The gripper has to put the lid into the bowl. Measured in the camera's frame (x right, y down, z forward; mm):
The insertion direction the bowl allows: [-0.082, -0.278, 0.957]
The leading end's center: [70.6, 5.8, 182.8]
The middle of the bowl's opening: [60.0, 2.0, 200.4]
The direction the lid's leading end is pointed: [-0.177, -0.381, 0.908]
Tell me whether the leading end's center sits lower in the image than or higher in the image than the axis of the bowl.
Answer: Higher
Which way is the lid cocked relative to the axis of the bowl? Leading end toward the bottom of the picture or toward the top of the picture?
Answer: Up
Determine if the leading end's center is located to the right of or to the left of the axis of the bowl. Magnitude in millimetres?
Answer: Right, 9 mm
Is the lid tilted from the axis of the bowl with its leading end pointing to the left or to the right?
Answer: Left
